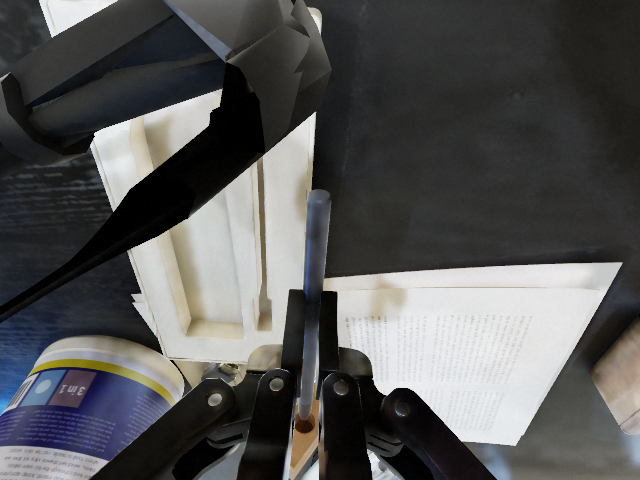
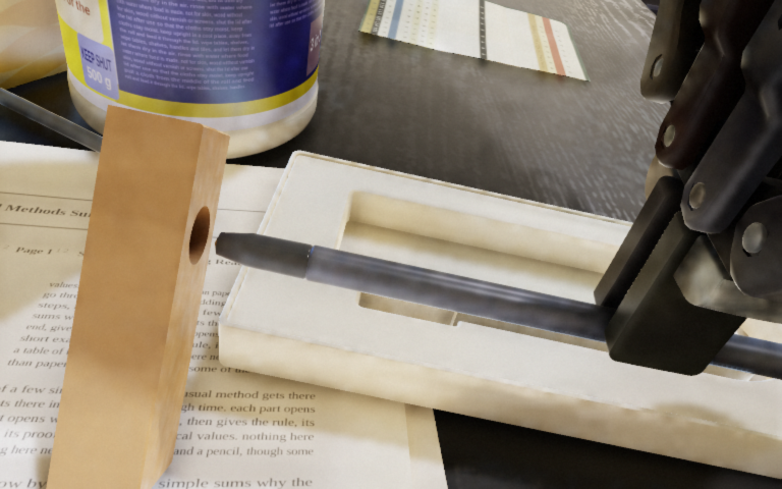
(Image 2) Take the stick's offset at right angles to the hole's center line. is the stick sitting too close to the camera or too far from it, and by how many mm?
too far from the camera, 1.3 mm
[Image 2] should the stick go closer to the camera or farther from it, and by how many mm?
closer to the camera, 1.3 mm
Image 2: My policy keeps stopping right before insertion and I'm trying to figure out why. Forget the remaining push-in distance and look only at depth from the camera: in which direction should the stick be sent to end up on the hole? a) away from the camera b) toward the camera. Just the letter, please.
b
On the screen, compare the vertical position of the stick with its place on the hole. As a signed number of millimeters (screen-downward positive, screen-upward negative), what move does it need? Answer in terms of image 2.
-0.9 mm
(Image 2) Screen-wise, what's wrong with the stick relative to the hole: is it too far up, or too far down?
It's too far down on the screen.
